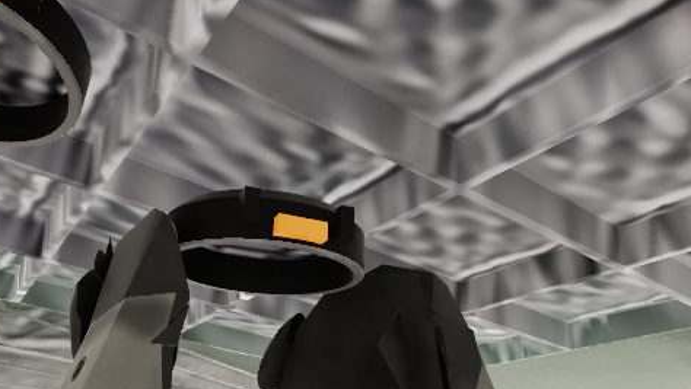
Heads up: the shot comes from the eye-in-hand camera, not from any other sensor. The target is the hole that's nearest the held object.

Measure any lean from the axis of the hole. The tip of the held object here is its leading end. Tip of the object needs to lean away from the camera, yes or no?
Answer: Yes
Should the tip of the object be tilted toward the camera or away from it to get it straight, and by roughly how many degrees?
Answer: Away from the camera, 8°
